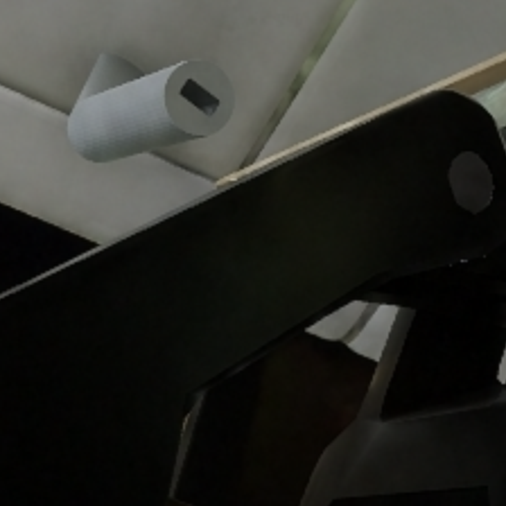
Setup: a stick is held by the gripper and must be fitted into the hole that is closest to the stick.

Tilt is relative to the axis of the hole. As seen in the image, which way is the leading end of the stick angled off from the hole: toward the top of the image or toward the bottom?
bottom

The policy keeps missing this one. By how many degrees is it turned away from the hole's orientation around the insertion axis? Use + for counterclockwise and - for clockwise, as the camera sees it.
14°

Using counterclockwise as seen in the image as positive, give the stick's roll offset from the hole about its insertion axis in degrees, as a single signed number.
14

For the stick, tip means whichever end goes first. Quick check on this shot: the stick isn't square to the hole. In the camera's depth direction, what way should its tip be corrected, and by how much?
Away from the camera, 3°

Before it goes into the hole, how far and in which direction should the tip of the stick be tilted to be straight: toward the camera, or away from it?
3° away from the camera

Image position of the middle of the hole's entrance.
(200, 97)

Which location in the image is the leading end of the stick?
(228, 188)

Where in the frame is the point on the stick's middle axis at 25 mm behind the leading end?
(296, 159)

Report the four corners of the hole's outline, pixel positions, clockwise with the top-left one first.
(189, 77), (221, 101), (210, 117), (178, 93)

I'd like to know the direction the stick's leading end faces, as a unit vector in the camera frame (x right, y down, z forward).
[-0.62, 0.30, 0.72]

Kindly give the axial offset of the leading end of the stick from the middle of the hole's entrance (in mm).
3.3 mm

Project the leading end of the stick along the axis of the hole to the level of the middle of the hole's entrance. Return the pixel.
(220, 190)

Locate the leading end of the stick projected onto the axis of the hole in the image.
(207, 95)

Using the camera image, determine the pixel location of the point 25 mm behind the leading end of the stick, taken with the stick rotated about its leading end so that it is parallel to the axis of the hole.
(294, 176)
